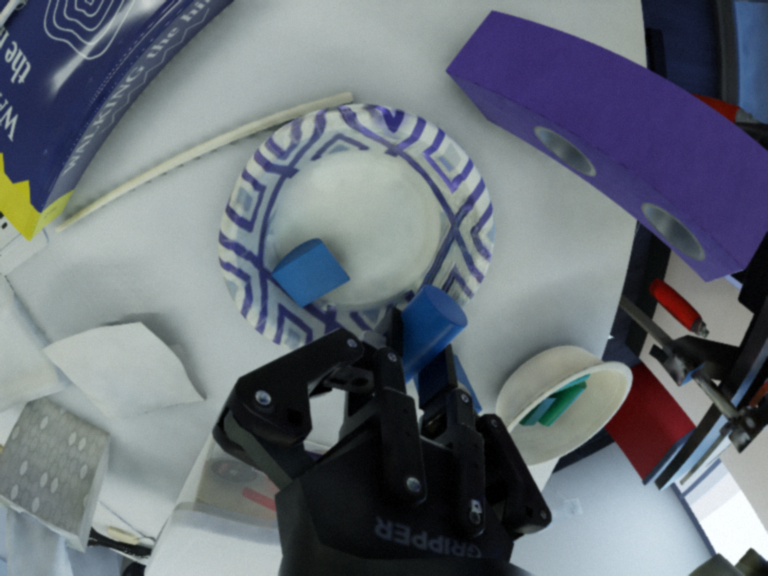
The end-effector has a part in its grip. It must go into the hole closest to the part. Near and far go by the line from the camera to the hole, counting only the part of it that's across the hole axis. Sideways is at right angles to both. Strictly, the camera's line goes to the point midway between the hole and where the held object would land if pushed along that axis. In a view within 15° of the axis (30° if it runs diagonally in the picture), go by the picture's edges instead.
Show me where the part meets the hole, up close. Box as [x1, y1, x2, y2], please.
[350, 10, 730, 390]
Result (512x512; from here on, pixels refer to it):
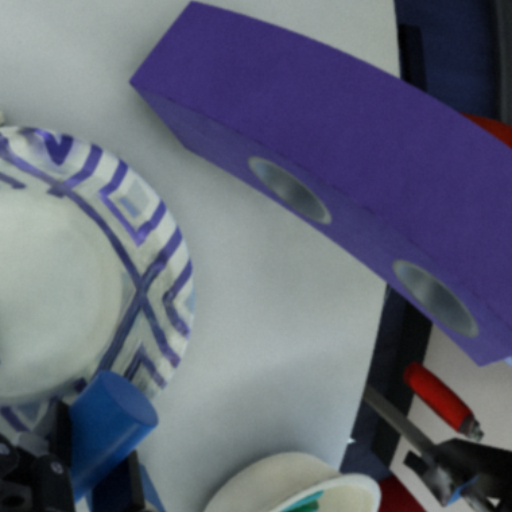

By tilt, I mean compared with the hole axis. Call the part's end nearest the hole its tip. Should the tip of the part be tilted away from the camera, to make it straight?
Yes

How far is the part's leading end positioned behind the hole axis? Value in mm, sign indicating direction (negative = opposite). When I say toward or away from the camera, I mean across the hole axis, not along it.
2.0

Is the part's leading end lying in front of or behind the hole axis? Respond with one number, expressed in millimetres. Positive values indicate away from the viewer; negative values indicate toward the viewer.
2.0

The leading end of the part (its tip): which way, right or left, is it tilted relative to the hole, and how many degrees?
Right, 4°
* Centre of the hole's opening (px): (289, 190)
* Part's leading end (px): (130, 397)
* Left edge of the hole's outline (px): (253, 163)
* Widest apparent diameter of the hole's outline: 89 px
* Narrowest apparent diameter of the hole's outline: 22 px
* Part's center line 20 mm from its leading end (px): (96, 433)
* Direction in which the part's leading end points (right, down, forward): [0.58, -0.70, -0.41]
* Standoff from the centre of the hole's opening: 93.0 mm
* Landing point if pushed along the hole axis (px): (288, 191)
